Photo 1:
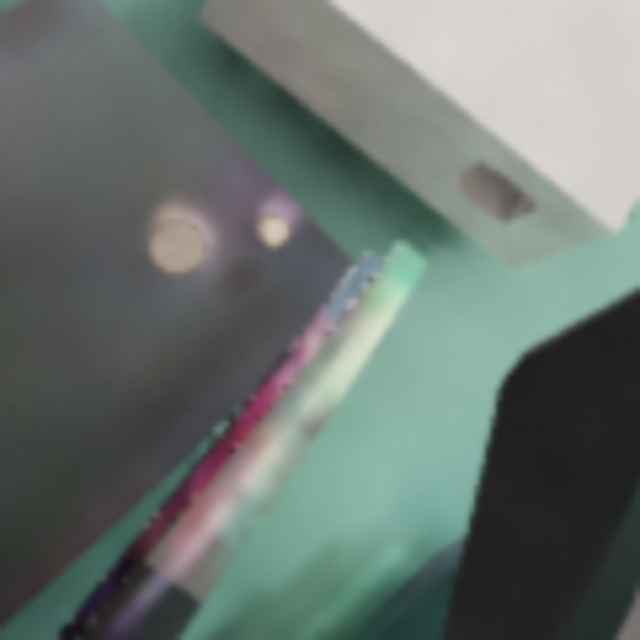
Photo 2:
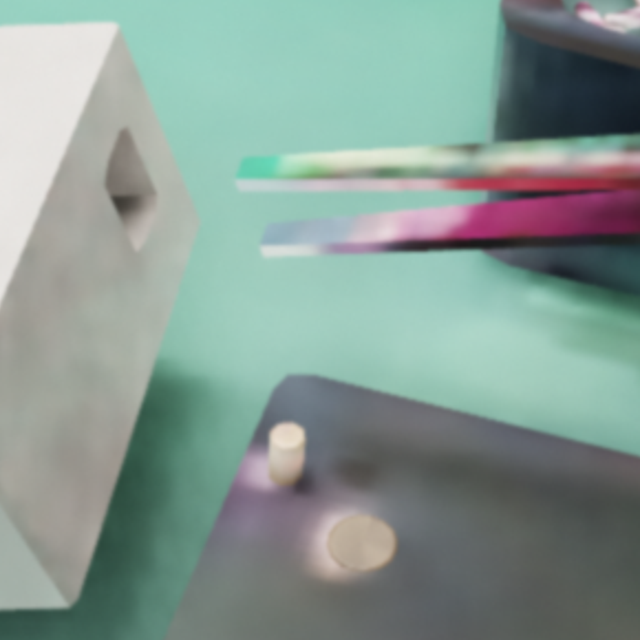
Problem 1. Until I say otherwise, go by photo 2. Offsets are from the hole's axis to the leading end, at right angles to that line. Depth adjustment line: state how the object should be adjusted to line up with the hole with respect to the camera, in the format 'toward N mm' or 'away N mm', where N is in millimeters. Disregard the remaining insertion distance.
away 4.9 mm
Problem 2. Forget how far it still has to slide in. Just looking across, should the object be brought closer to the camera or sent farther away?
farther away
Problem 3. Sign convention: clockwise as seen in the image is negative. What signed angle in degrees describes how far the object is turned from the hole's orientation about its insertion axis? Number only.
-6
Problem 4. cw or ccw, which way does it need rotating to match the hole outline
ccw
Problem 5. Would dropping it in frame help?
No
